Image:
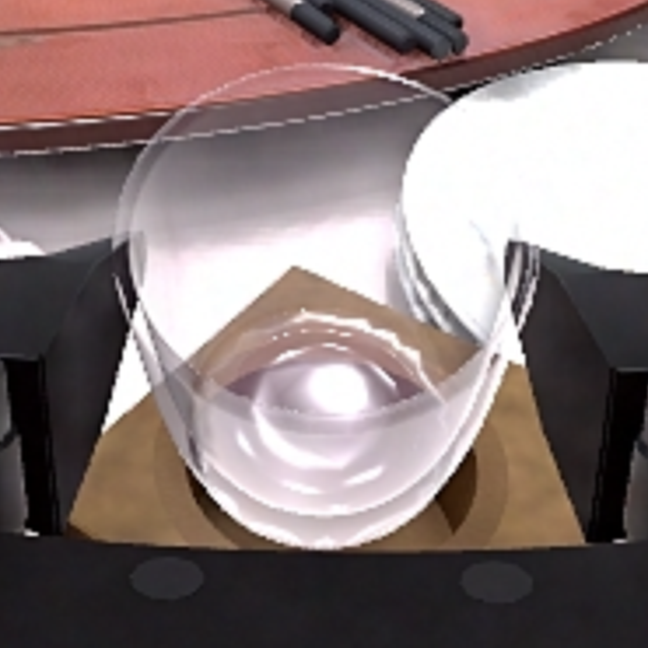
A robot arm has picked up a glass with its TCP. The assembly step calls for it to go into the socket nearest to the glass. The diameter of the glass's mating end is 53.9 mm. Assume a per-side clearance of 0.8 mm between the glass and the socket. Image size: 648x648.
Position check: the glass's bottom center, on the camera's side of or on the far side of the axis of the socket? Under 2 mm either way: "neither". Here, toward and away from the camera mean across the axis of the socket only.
neither

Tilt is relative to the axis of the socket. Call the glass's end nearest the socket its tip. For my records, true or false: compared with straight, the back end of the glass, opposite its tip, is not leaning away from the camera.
True

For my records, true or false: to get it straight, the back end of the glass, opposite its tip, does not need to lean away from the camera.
False

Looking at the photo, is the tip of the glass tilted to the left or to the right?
To the right.

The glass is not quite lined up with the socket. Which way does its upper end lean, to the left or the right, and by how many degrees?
To the left, 1.6°

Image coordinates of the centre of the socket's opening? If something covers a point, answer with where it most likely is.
(332, 458)

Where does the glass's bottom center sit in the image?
(321, 422)

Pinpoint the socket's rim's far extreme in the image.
(342, 360)

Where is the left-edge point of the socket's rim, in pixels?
(186, 439)

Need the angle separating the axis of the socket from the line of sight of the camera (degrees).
41.1°

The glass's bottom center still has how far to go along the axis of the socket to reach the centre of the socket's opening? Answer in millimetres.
10 mm

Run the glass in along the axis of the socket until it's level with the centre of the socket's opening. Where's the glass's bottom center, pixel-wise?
(318, 458)

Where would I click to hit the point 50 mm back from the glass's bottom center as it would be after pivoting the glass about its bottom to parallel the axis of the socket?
(346, 200)
